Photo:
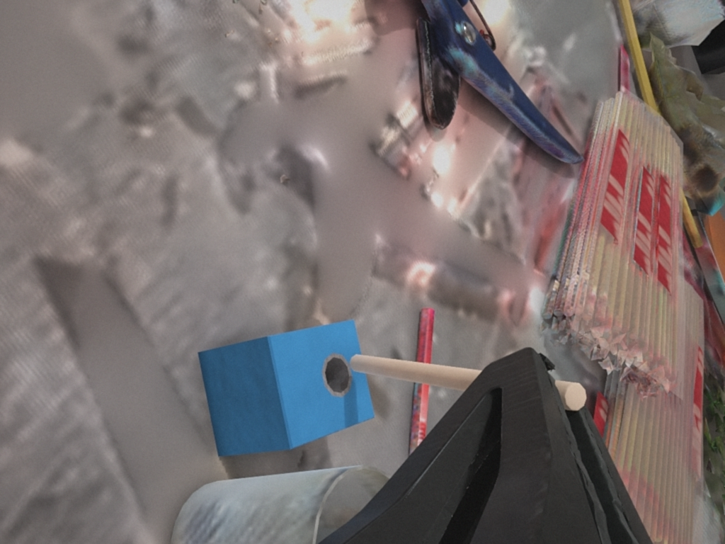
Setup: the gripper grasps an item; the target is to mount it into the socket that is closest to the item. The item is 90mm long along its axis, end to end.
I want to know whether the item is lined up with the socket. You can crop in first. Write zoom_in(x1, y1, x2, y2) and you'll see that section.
zoom_in(280, 270, 440, 430)
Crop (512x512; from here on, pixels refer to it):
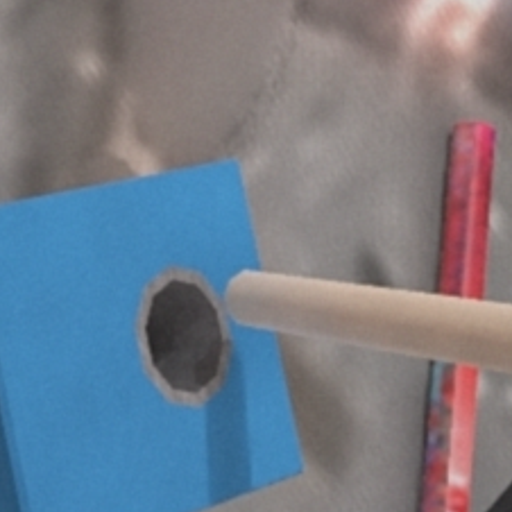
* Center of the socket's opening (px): (184, 336)
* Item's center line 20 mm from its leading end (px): (351, 313)
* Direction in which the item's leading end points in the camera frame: [-0.42, 0.05, 0.91]
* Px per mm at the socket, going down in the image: 11.6
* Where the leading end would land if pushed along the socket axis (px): (200, 306)
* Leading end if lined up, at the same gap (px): (231, 328)
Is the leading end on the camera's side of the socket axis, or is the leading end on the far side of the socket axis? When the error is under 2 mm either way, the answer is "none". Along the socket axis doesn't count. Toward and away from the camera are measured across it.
Far side
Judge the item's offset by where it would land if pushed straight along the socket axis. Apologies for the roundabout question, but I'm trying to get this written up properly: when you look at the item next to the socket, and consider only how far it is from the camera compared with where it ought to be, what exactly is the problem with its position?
It's too far from the camera
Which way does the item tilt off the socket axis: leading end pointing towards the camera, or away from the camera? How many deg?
28° away
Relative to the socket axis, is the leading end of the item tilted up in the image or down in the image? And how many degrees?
8° up
